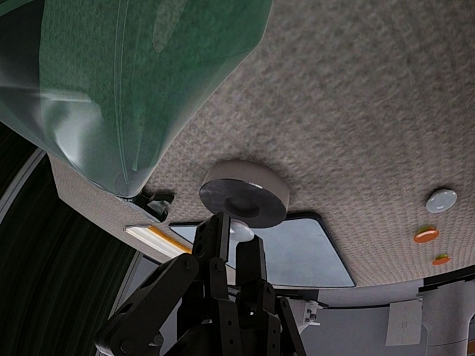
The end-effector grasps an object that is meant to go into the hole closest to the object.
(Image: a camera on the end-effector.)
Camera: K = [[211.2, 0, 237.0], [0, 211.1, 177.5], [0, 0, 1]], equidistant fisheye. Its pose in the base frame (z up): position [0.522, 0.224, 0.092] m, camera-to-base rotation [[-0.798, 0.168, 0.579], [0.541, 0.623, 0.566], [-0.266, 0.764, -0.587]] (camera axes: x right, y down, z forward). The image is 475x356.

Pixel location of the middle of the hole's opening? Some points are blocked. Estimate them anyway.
(241, 208)

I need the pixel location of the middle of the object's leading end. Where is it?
(236, 225)

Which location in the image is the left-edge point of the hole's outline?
(223, 202)

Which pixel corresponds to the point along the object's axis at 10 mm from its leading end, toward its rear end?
(232, 237)

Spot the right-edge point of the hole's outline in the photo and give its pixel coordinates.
(259, 213)

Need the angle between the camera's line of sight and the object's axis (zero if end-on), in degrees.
65 deg

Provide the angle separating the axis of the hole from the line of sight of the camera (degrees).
61 deg

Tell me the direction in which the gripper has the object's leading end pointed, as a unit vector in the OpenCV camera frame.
[0.25, -0.75, 0.61]

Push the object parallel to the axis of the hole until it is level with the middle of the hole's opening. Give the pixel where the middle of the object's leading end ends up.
(241, 206)

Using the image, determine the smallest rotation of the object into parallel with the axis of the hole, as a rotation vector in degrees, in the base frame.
[-1, 1, 0]

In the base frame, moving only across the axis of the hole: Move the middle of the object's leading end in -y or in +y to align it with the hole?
+y

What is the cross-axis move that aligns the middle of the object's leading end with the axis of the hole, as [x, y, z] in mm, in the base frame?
[2.1, 2.4, 0.0]

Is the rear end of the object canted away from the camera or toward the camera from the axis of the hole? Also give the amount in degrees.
toward, 2 deg
